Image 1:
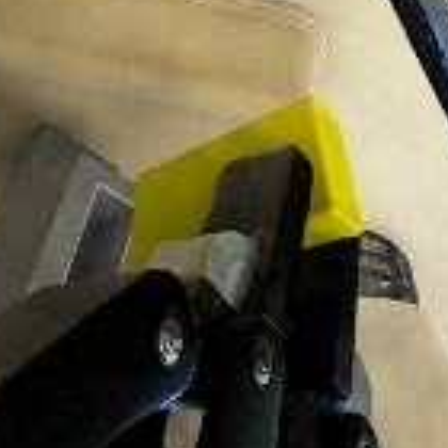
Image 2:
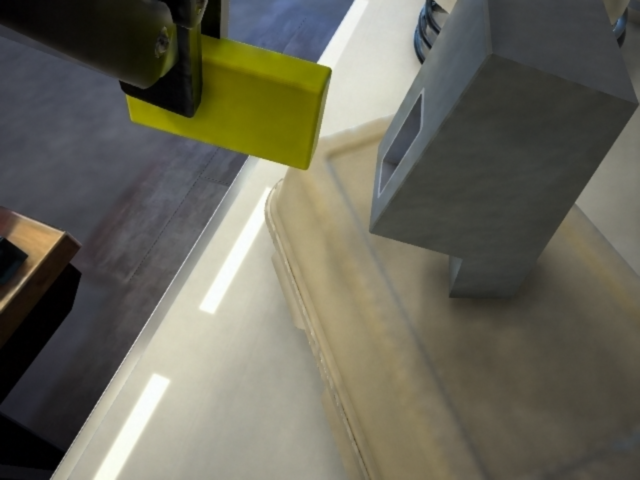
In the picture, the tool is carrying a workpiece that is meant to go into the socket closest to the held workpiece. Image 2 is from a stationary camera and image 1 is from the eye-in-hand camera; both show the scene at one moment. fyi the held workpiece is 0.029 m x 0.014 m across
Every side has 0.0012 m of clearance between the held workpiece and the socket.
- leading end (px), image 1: (148, 232)
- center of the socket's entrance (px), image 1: (103, 245)
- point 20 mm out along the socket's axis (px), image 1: (144, 232)
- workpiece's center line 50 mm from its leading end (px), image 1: (305, 171)
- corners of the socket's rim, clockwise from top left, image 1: (98, 186), (136, 209), (108, 311), (62, 290)
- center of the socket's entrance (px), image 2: (399, 146)
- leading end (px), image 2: (319, 122)
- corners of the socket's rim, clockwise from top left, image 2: (421, 91), (420, 130), (379, 195), (382, 159)
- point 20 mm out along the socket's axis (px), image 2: (339, 128)
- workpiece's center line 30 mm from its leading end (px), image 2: (223, 95)
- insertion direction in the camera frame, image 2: [0.96, 0.26, 0.13]
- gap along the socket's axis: 26.5 mm
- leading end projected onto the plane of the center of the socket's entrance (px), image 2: (402, 147)
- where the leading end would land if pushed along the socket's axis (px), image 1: (92, 250)
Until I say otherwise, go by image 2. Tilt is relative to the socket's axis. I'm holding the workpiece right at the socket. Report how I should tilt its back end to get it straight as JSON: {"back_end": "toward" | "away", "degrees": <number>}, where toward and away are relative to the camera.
{"back_end": "toward", "degrees": 9}
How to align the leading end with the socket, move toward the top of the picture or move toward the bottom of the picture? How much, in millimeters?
up, 0.1 mm
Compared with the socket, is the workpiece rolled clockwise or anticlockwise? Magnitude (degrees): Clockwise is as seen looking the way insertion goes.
anticlockwise, 8°
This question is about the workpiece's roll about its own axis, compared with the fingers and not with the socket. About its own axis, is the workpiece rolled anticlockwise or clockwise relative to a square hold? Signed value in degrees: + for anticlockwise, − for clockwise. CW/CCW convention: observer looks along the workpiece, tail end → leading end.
17
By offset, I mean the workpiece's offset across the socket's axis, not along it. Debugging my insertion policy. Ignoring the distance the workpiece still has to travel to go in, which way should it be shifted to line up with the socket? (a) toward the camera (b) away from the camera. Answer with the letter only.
b
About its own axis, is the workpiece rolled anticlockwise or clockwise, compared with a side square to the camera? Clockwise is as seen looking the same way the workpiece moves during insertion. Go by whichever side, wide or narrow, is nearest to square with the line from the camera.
clockwise
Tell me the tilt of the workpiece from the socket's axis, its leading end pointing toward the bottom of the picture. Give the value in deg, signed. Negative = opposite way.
-1
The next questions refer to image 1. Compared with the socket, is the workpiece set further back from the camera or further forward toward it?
Further forward
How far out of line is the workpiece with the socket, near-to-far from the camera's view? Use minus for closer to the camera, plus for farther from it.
-4.1 mm
